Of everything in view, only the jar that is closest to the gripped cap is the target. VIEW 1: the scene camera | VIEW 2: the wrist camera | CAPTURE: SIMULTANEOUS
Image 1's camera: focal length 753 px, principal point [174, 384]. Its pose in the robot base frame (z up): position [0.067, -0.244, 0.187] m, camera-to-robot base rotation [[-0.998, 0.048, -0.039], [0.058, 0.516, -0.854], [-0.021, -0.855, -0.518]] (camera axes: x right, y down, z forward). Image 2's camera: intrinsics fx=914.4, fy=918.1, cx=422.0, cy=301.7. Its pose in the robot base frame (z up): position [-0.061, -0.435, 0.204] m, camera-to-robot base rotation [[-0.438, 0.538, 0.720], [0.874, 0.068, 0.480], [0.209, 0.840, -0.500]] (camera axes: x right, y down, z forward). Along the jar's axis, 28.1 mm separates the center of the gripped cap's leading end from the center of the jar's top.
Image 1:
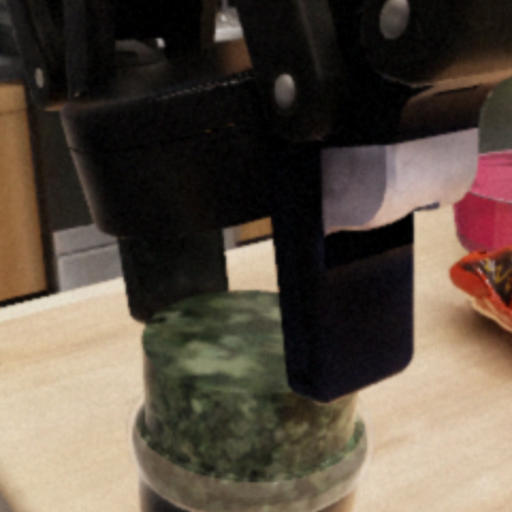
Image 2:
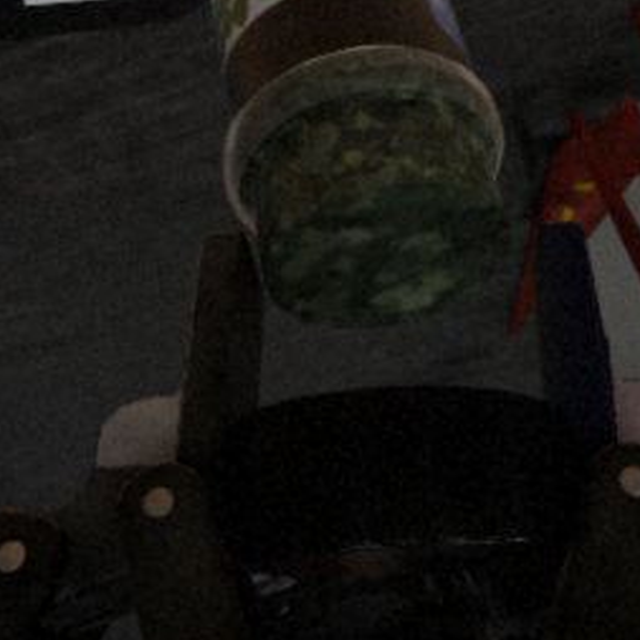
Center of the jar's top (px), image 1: [251, 335]
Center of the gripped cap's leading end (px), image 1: [234, 182]
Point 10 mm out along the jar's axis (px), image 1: [253, 286]
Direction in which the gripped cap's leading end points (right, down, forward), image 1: [0.26, 0.85, 0.46]
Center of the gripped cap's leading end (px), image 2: [398, 428]
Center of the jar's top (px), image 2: [389, 263]
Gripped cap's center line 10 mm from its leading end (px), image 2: [400, 495]
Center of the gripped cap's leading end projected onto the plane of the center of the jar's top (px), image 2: [364, 273]
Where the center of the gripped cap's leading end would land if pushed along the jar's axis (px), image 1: [231, 329]

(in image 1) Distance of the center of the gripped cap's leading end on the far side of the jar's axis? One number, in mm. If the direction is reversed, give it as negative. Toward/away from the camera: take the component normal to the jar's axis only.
+2

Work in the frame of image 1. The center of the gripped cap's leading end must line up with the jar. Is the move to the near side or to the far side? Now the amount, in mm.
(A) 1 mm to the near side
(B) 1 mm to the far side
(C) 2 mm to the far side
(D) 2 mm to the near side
D

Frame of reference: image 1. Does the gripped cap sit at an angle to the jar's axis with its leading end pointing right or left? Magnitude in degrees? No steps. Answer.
14° right

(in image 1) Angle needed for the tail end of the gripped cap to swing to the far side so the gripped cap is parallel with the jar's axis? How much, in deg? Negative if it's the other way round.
-1

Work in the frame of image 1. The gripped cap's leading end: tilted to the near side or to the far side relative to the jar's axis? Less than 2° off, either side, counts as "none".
none

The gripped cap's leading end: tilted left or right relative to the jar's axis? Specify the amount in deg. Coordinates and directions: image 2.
10° right

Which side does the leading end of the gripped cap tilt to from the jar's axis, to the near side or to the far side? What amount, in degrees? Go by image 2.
10° to the near side

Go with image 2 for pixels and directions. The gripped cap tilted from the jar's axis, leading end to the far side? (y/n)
No
